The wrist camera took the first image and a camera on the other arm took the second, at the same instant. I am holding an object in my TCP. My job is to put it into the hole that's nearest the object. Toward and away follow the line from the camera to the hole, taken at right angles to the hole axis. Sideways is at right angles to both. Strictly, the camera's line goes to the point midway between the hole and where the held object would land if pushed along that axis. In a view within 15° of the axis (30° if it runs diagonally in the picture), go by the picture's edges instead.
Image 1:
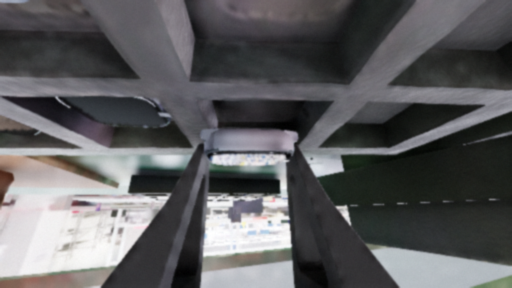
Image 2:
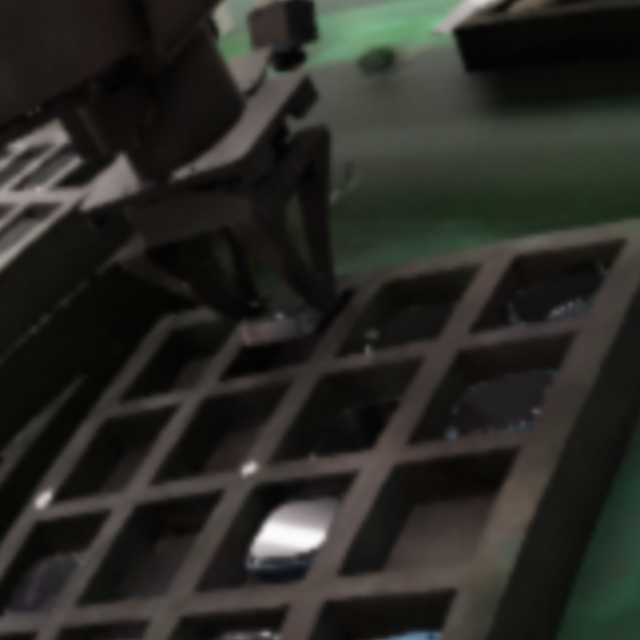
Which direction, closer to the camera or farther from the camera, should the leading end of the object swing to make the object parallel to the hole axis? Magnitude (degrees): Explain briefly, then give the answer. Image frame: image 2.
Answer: If it were straight, the object would be seen about 67° from end-on
It's seen about 71° from end-on
Its tail end leans 71 - 67 = 4° farther from the camera, so its leading end points closer to the camera
=> 4° farther
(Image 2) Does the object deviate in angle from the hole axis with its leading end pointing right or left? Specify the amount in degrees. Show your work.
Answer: Leading end at (296, 325)
10 mm back along its center line: (288, 306)
If it were straight, that would be at (287, 307)
The difference has a component of 1.1 px right
At about 2.13 px/mm, that's 1.1 / 2.13 = 0.5 mm
Its tail end leans asin(0.5 / 10) = 3° that way, so its leading end points left
=> 3° left
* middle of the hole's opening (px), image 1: (260, 130)
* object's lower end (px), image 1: (248, 135)
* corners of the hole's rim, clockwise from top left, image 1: (193, 98), (335, 100), (297, 147), (216, 148)
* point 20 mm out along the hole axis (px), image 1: (261, 164)
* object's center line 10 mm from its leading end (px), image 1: (248, 153)
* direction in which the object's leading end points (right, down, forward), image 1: [-0.02, -0.96, 0.27]
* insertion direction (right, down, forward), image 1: [-0.03, -0.93, 0.35]
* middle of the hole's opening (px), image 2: (287, 333)
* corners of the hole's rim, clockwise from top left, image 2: (269, 307), (360, 286), (307, 363), (214, 383)
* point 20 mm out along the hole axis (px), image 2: (269, 299)
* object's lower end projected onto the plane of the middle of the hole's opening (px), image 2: (298, 330)
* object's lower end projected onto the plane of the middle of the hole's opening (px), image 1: (248, 130)
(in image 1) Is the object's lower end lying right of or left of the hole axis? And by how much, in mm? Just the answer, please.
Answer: 7.0 mm left
